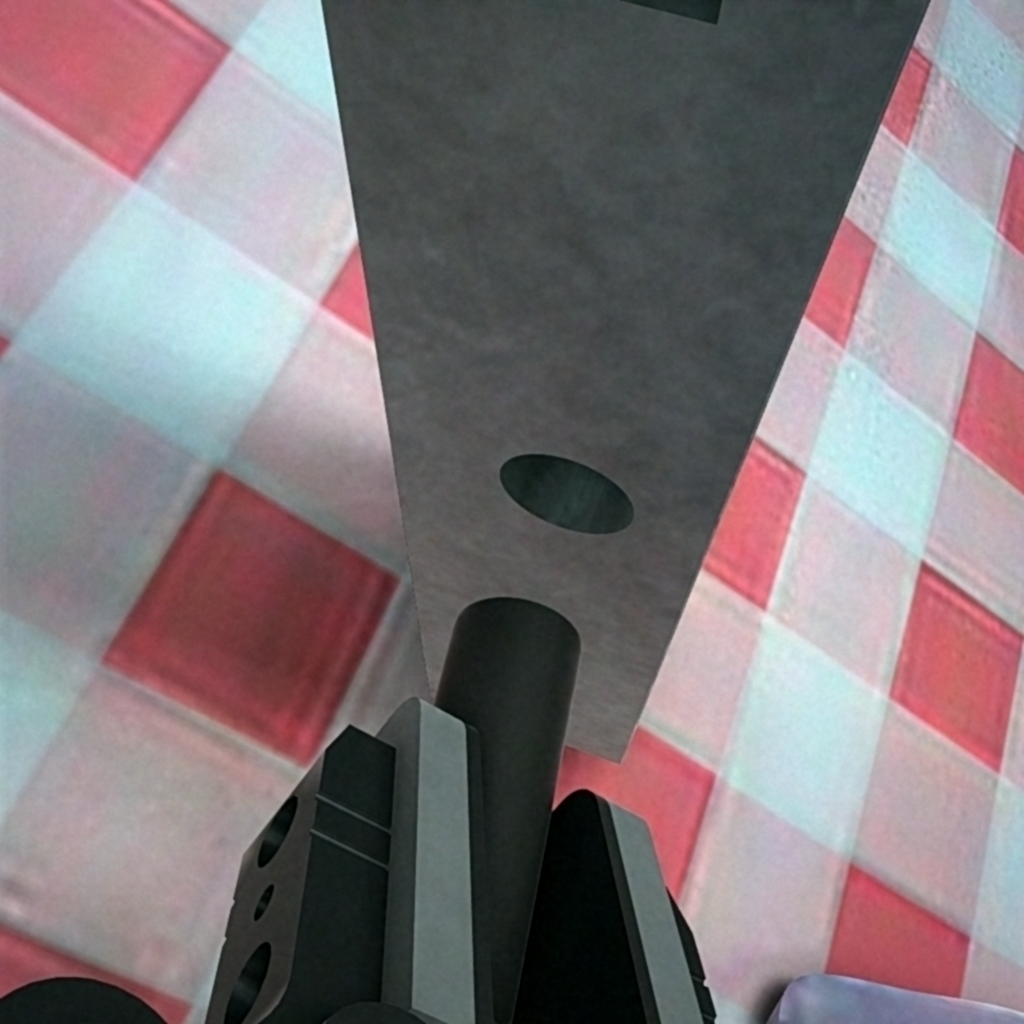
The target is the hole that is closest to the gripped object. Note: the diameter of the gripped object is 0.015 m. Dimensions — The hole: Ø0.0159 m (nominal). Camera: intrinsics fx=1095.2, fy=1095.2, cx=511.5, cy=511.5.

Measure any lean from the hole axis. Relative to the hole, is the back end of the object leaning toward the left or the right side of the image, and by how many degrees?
Toward the right side, 6.7 degrees

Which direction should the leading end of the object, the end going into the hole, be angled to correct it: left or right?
right

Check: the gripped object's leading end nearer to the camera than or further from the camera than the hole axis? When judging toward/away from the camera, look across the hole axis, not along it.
further

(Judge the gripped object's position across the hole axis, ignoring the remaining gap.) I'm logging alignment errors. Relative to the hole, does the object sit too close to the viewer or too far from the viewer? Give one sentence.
It sits too far from the viewer.

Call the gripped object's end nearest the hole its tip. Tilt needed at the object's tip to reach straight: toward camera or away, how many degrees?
Toward, 16.1°

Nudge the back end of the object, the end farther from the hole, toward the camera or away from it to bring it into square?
Away from it
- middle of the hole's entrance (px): x=566, y=495
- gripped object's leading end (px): x=517, y=638
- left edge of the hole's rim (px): x=499, y=470
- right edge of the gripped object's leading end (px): x=580, y=656
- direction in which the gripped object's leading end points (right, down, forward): [0.18, -0.72, 0.67]
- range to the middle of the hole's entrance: 12.3 cm
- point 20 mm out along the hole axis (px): x=505, y=653
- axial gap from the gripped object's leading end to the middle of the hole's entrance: 14.1 mm
